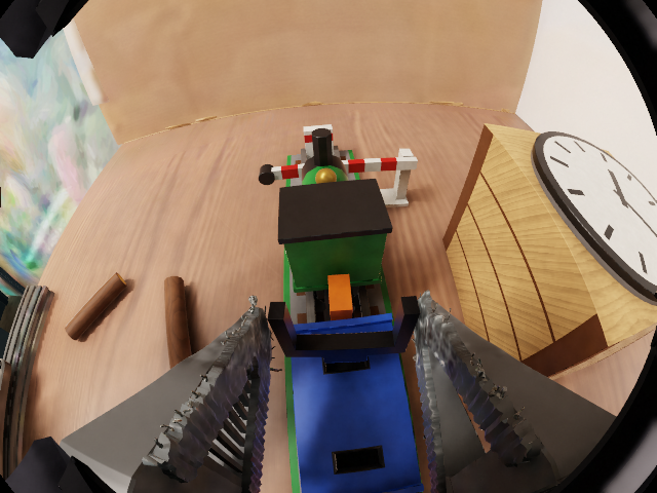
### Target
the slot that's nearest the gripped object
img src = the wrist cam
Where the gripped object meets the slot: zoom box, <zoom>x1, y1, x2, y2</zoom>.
<zoom>310, 290, 420, 400</zoom>
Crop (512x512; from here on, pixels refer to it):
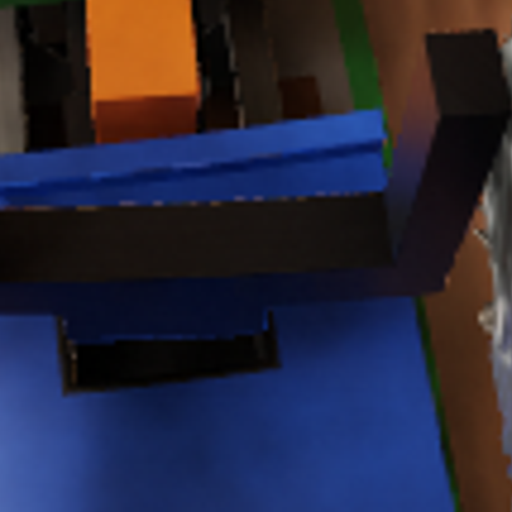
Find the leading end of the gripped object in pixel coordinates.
(165, 310)
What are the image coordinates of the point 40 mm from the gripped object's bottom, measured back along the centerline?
(157, 110)
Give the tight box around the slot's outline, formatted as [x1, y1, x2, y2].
[63, 278, 270, 385]
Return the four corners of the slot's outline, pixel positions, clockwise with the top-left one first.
(63, 301), (257, 278), (270, 361), (71, 385)
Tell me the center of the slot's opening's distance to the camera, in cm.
14.5 cm
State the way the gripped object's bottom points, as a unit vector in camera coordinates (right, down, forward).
[0.07, 0.72, 0.70]
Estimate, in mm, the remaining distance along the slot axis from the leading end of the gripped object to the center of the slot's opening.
Hard to tell from nearly end-on: probably 3 to 19 mm. A look from the side would settle it.
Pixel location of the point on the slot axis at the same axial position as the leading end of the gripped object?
(166, 310)
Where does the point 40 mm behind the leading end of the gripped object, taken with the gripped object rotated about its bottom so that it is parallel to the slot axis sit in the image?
(170, 177)
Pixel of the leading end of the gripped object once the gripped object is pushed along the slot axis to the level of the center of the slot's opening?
(164, 332)
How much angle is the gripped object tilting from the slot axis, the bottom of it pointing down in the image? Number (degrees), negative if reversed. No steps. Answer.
8
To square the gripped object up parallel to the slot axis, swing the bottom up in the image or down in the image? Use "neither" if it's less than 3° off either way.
Up
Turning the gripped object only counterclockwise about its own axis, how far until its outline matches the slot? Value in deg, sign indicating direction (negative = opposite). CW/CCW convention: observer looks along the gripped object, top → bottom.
5
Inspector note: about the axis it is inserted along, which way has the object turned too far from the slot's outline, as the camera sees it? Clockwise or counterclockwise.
clockwise
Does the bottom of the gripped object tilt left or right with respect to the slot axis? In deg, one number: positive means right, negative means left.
1
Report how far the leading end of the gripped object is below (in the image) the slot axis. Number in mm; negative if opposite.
0
